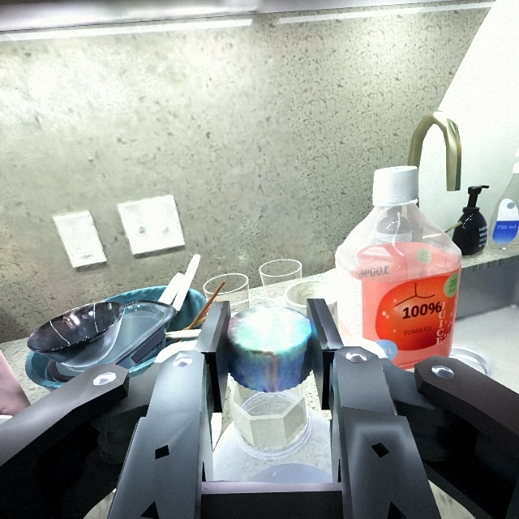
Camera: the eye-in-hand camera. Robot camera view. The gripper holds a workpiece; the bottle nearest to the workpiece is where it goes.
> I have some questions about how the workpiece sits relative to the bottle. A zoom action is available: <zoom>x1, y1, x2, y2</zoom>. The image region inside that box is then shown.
<zoom>190, 280, 350, 440</zoom>
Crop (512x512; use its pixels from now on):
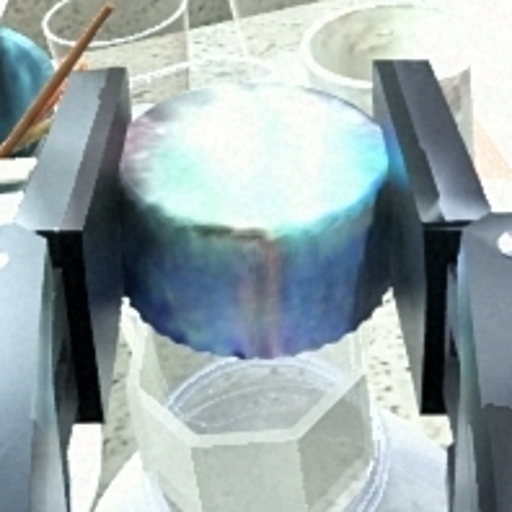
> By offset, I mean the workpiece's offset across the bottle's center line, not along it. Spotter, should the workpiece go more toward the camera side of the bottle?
Yes
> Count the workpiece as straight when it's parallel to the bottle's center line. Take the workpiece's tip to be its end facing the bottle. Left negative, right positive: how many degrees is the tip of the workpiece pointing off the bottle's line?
-6°
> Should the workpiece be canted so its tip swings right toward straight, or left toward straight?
Right
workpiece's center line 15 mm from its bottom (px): (252, 152)
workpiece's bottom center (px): (254, 258)
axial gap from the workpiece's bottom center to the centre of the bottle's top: 3.4 mm
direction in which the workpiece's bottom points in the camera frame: [0.03, 0.95, 0.32]
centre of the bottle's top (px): (245, 343)
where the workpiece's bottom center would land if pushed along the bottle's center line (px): (257, 279)
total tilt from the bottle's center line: 6°
